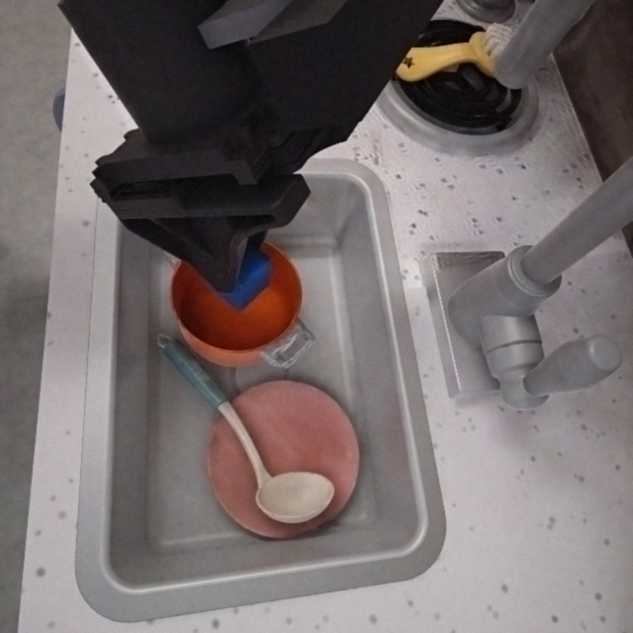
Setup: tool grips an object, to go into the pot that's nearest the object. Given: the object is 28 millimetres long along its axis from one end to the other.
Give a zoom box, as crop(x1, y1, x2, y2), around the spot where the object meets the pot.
crop(150, 210, 370, 430)
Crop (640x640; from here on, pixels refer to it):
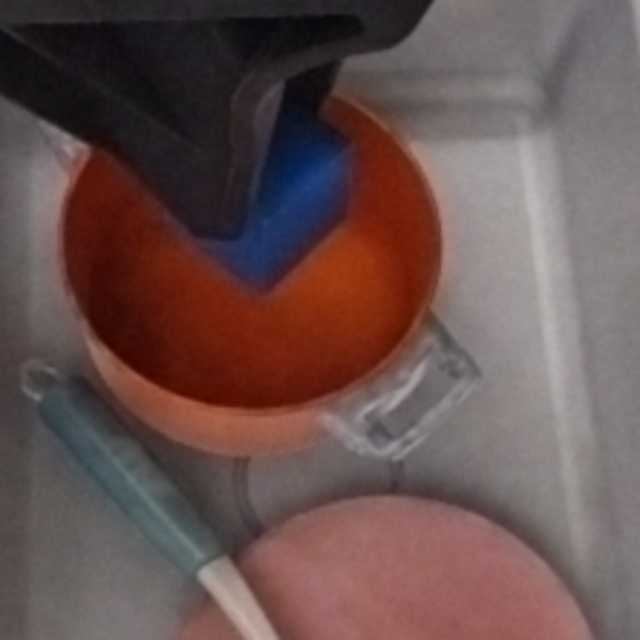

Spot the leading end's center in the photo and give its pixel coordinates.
(257, 221)

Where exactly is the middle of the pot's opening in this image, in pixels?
(254, 234)

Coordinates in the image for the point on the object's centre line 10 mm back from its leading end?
(257, 195)

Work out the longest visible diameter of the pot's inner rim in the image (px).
371 px

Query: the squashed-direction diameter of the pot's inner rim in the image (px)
329 px

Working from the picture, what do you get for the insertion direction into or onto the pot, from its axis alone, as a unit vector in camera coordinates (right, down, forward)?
[-0.16, 0.37, 0.91]

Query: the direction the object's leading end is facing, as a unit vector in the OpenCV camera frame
[-0.13, 0.51, 0.85]

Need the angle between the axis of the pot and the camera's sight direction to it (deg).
25°

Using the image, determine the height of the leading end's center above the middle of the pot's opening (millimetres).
9 mm

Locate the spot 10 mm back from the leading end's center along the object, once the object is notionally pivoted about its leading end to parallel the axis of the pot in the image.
(258, 201)

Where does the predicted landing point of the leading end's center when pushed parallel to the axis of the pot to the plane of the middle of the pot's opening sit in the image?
(257, 238)

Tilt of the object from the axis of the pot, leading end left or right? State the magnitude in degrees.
Right, 1°

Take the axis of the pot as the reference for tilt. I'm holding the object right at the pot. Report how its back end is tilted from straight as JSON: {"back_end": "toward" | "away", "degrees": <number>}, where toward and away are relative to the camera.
{"back_end": "away", "degrees": 8}

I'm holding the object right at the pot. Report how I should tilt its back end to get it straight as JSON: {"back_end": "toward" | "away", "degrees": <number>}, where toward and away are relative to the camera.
{"back_end": "toward", "degrees": 8}

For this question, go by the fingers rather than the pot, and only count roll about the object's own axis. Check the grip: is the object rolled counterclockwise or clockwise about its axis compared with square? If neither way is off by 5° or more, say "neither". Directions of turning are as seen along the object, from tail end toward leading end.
Clockwise
